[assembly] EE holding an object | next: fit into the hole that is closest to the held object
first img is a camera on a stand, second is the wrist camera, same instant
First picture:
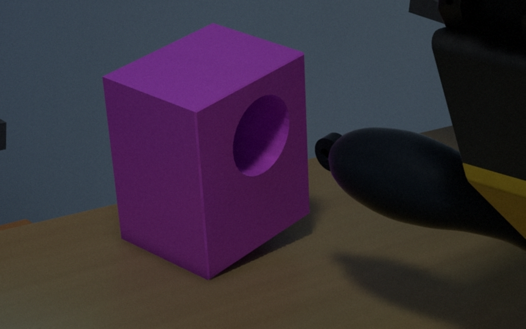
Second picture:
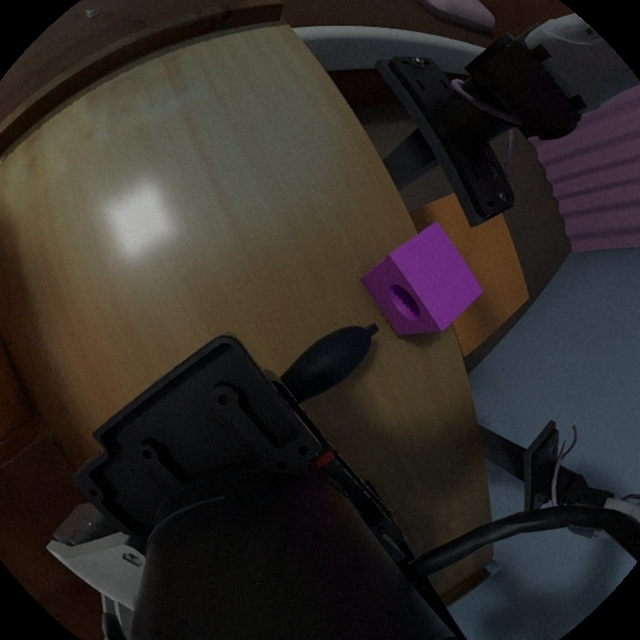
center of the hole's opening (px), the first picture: (261, 135)
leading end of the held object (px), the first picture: (319, 147)
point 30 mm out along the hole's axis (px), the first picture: (329, 161)
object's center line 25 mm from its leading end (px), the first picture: (379, 167)
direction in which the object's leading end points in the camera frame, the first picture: [-0.74, -0.26, 0.62]
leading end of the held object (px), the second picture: (376, 325)
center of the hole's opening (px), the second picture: (404, 303)
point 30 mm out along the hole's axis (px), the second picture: (370, 330)
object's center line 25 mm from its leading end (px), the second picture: (344, 350)
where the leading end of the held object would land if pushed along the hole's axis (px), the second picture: (406, 301)
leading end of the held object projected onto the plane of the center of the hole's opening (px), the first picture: (259, 125)
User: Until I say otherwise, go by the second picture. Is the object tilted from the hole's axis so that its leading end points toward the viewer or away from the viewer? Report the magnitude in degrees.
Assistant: away, 3°
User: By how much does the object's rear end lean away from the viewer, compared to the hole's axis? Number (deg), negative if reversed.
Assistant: -3
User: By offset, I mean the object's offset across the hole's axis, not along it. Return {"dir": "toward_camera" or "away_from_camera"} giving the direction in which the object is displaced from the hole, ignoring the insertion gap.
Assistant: {"dir": "toward_camera"}
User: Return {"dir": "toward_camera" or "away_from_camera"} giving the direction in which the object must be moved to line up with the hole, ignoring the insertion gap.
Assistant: {"dir": "away_from_camera"}
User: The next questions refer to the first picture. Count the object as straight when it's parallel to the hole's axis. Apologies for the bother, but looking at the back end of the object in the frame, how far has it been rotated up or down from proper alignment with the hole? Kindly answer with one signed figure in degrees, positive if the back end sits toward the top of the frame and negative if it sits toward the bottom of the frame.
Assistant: +2°
